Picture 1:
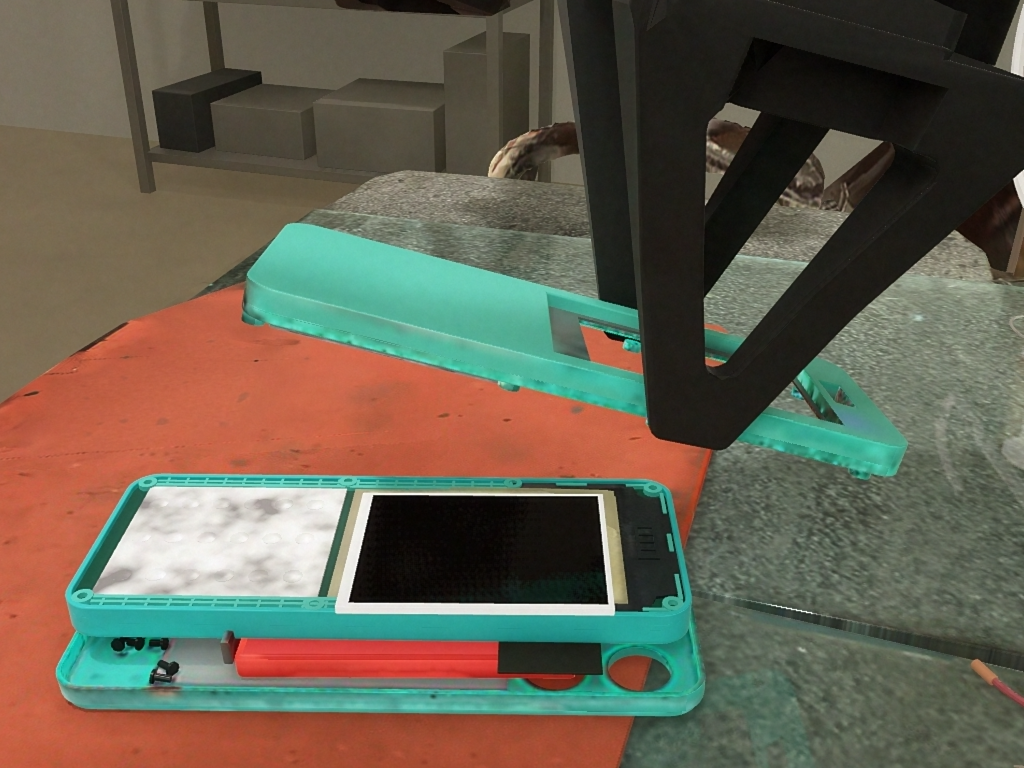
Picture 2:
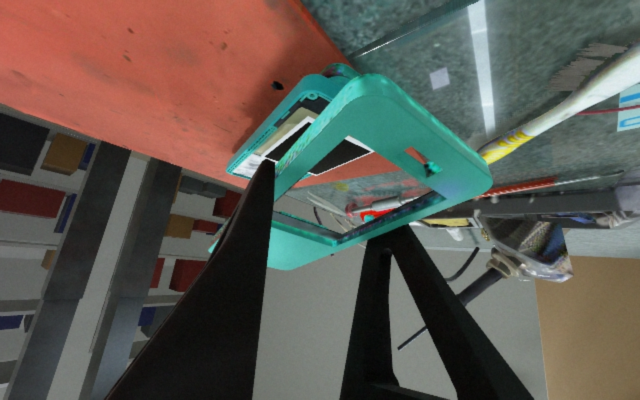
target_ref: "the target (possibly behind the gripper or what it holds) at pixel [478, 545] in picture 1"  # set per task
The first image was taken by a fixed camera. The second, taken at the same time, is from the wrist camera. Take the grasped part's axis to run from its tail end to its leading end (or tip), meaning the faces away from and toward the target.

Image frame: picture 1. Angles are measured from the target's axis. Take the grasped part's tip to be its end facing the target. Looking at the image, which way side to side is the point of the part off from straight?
Left

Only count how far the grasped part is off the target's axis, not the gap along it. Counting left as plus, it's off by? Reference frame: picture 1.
-16.1 mm

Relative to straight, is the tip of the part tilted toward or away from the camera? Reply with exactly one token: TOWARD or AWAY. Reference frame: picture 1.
TOWARD

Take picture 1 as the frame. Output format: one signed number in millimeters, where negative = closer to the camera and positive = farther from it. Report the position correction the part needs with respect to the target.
-10.6

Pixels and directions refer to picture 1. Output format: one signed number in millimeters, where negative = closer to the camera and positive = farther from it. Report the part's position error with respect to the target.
10.6
